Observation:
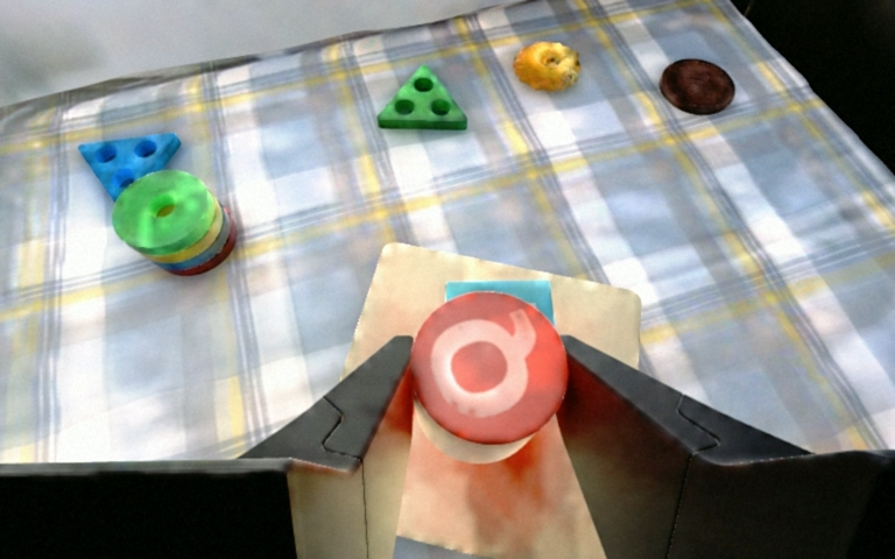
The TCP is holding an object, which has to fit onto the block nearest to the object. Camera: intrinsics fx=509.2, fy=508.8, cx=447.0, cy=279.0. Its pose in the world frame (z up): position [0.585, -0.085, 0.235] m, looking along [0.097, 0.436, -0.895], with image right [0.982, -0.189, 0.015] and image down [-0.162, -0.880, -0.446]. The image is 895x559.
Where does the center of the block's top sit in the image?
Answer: [501, 329]
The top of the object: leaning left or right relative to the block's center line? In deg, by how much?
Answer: right, 1°
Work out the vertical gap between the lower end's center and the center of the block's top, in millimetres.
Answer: 3 mm
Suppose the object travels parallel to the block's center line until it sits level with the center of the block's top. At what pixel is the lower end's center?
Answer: [476, 400]
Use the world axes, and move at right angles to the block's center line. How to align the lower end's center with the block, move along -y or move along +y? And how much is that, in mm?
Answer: +y, 17 mm
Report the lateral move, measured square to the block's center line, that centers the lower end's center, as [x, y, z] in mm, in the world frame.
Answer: [10.6, 17.0, 0.0]
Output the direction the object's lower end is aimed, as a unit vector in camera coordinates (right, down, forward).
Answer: [-0.04, 0.45, 0.89]
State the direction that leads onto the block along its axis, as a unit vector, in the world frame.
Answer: [0.00, 0.00, -1.00]
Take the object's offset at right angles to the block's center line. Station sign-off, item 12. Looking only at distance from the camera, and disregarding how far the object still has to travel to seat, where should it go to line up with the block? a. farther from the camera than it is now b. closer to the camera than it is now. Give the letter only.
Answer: a
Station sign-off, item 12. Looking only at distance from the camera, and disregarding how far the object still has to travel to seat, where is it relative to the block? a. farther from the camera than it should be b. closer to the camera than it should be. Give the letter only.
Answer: b
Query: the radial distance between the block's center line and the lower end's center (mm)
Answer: 20 mm
